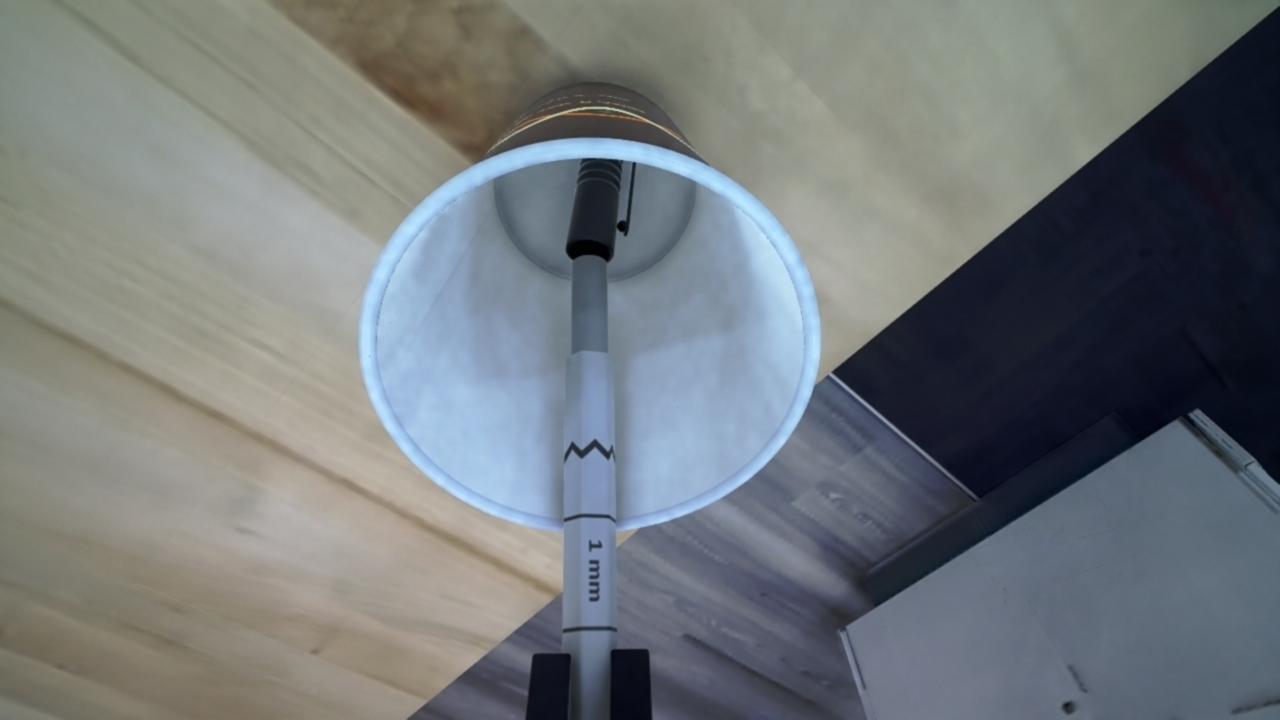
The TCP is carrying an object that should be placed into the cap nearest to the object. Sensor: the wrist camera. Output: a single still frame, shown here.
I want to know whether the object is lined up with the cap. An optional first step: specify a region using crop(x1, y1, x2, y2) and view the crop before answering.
crop(500, 210, 670, 380)
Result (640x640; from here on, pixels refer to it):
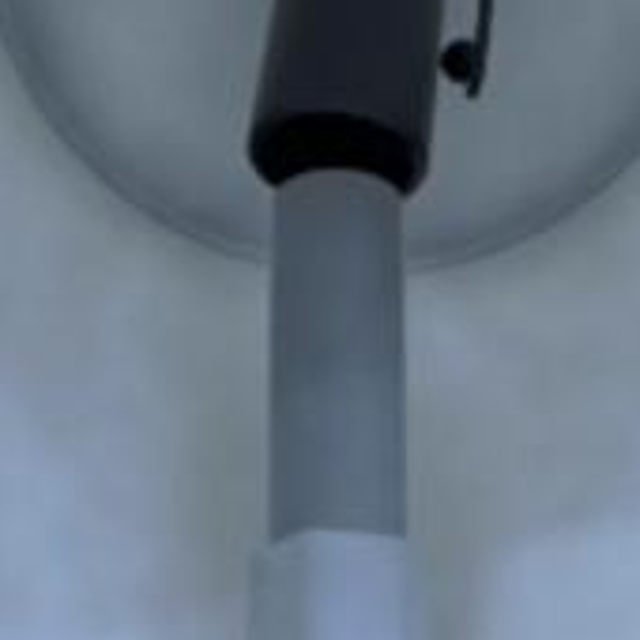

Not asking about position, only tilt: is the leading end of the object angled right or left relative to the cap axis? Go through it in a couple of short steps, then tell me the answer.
Leading end at (337, 206)
20 mm back along its center line: (337, 471)
If it were straight, that would be at (301, 470)
The difference has a component of 35.3 px right
At about 15.69 px/mm, that's 35.3 / 15.69 = 2.2 mm
Its tail end leans asin(2.2 / 20) = 6° that way, so its leading end points left
Answer: Left
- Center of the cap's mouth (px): (337, 162)
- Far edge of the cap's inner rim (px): (331, 203)
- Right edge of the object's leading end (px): (403, 209)
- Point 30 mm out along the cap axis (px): (283, 563)
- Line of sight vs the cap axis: 57 degrees
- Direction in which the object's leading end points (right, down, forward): [-0.03, -0.90, 0.43]
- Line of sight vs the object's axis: 57 degrees
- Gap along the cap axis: 3.1 mm
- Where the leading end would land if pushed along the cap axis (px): (342, 167)
